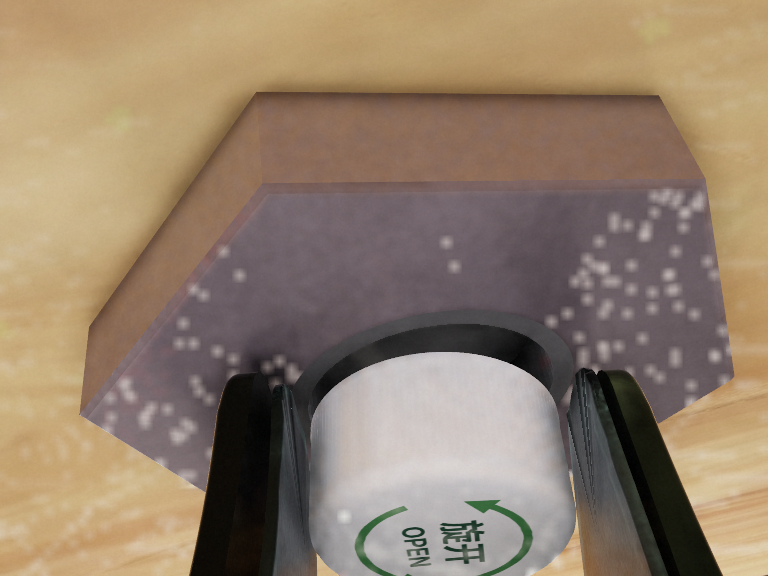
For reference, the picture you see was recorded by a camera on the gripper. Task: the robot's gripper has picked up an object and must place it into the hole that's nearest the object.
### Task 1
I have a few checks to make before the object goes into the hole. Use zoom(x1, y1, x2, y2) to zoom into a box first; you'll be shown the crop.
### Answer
zoom(210, 126, 660, 576)
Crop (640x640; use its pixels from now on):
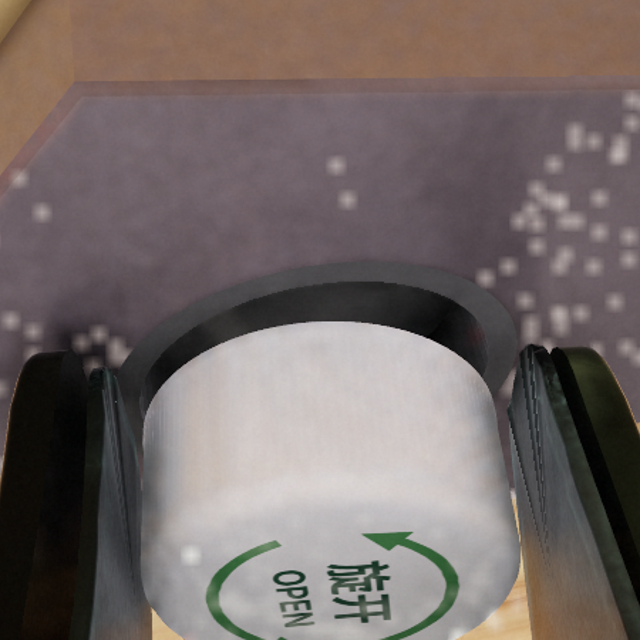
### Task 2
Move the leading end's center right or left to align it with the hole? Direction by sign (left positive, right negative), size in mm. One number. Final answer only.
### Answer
-0.5
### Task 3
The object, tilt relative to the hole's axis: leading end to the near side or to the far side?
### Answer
Far side
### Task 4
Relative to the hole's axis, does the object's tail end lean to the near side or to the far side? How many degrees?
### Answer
Near side, 7°
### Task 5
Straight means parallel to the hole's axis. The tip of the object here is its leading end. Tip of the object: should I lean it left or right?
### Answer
Left.
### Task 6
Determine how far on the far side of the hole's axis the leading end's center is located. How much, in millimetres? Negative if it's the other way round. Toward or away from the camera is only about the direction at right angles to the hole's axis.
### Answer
-0.3
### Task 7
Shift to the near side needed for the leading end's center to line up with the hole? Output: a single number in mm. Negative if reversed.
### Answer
-0.3
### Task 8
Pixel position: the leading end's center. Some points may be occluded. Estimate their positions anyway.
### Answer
(318, 433)
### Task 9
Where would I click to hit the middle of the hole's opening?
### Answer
(315, 387)
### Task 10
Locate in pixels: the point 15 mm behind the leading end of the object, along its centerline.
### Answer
(332, 594)
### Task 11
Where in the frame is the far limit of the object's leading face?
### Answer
(335, 523)
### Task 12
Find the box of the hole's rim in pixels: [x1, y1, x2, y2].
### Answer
[139, 281, 488, 471]
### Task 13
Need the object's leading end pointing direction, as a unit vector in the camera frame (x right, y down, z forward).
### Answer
[-0.03, -0.71, 0.70]
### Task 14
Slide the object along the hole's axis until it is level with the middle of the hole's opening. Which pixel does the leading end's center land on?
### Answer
(309, 386)
